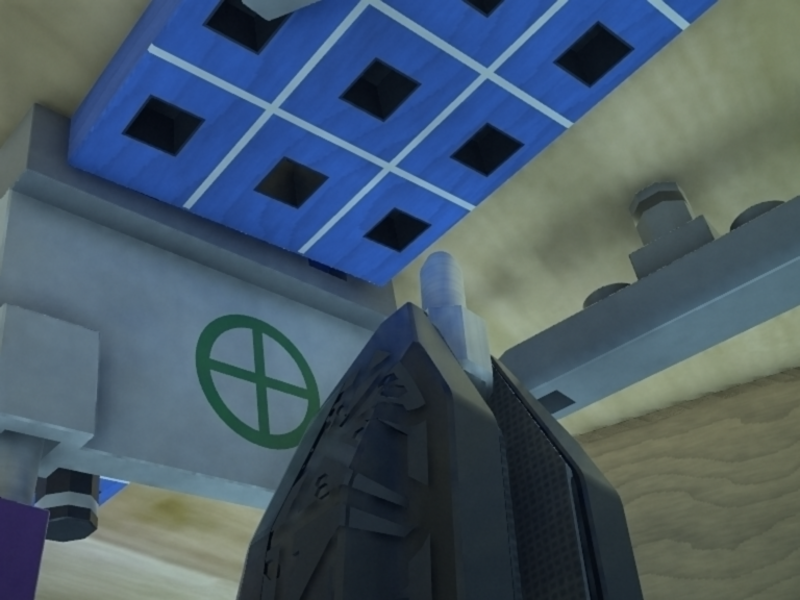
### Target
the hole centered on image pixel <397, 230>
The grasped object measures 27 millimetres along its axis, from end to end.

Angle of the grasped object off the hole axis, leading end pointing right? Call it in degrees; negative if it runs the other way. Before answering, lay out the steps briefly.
Leading end at (439, 260)
10 mm back along its center line: (443, 305)
If it were straight, that would be at (451, 313)
The difference has a component of 6.3 px left
At about 6.85 px/mm, that's 6.3 / 6.85 = 0.9 mm
Its back end leans asin(0.9 / 10) = 5° that way, so its leading end points right
=> 5
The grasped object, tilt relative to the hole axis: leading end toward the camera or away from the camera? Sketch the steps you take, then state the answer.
If it were straight, the grasped object would be seen about 53° from end-on
It's seen about 41° from end-on
Its back end leans 53 - 41 = 12° toward the camera, so its leading end points away from the camera
=> Away
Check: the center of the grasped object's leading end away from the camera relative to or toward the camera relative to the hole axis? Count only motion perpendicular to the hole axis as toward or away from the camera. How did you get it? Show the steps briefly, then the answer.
Leading end at (439, 260), hole at (397, 230)
Gap along the axis ≈ 14.6 mm
Pushed straight in, it lands at (423, 191)
Its miss has a component of 32.9 px toward the camera
Scale that way ≈ 3.94 px/mm
Offset = 32.9 / 3.94 = 8.4 mm
=> Toward
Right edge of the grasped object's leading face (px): (456, 258)
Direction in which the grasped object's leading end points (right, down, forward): [-0.03, -0.68, 0.73]
